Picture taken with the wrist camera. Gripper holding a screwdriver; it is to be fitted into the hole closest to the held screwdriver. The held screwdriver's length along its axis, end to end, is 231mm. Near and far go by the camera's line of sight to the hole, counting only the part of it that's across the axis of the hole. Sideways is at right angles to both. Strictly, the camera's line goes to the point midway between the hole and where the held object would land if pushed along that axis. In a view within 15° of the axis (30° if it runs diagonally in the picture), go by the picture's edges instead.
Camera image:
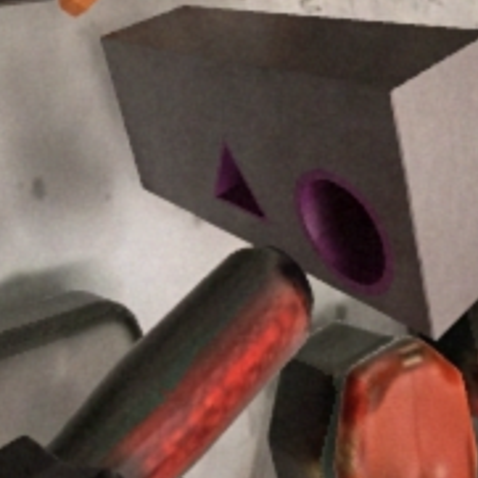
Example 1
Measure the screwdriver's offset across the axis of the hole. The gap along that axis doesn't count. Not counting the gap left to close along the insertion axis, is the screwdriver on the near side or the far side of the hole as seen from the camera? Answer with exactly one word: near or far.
far
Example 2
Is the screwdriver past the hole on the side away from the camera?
Yes
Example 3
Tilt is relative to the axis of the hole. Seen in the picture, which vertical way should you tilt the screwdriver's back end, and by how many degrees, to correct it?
Up, 10°
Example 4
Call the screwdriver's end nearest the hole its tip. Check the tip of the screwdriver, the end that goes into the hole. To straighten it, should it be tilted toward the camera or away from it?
Toward the camera
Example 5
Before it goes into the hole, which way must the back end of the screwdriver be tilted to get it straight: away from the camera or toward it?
The back end must be tilted 2° away from the camera.
